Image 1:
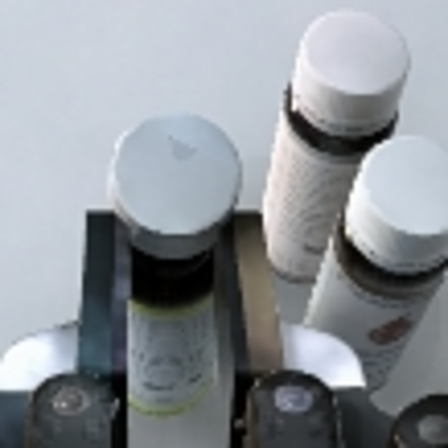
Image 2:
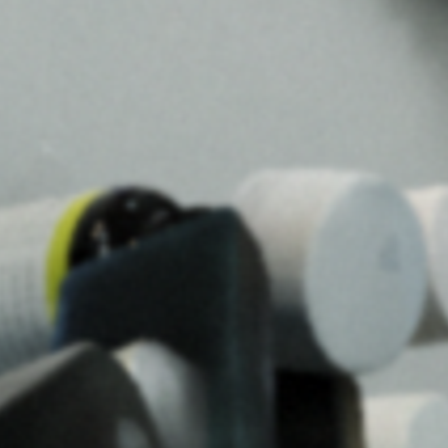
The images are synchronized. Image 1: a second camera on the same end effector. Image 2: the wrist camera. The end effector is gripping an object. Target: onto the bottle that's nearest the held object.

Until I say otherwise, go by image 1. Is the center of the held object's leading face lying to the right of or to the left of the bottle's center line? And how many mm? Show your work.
Leading end at (172, 197), bottle at (169, 223)
Gap along the axis ≈ 8.1 mm
Pushed straight on, it lands at (171, 221)
Its miss has a component of 1.4 px right
Scale that way ≈ 5.69 px/mm
Offset = 1.4 / 5.69 = 0.2 mm
Final answer: right, 0.2 mm
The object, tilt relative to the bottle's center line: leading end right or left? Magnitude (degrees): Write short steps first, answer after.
Leading end at (172, 197)
10 mm back along its center line: (175, 179)
If it were straight, that would be at (174, 165)
The difference has a component of 1.7 px right
At about 6.21 px/mm, that's 1.7 / 6.21 = 0.3 mm
Its back end leans asin(0.3 / 10) = 2° that way, so its leading end points left
Final answer: left, 2°
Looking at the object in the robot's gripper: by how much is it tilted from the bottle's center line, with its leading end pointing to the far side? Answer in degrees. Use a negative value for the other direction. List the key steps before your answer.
If it were straight, the object would be seen about 31° from end-on
It's seen about 18° from end-on
Its back end leans 31 - 18 = 13° to the near side, so its leading end points to the far side
Final answer: 13
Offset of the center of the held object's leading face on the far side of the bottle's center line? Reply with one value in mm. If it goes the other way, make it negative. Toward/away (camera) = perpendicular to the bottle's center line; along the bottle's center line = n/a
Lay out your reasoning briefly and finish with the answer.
Image 1: leading end at (172, 197), bottle at (169, 223)
Image 2: leading end at (272, 266), bottle at (210, 276)
Let g be the gap along the axis, d the offset away from image 1's camera, and s the offset to the right in image 1
s ≈ 0.2 mm
In image 1 it looks 4.4 mm out along the axis: 0.5 g + 0.87 d = 4.4
In image 2 it looks 6.9 mm out along the axis: 0.82 g + 0.44 d + 0.37 s = 6.9
Solving: g = 8.1 mm, d = 0.4 mm
Final answer: 0.4
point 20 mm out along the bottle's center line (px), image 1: (172, 161)
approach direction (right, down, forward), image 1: [-0.03, 0.47, 0.88]
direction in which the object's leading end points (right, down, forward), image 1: [-0.04, 0.25, 0.97]
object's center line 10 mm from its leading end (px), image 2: (343, 272)
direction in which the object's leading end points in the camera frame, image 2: [-0.75, 0.01, 0.67]
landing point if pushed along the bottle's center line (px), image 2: (212, 275)
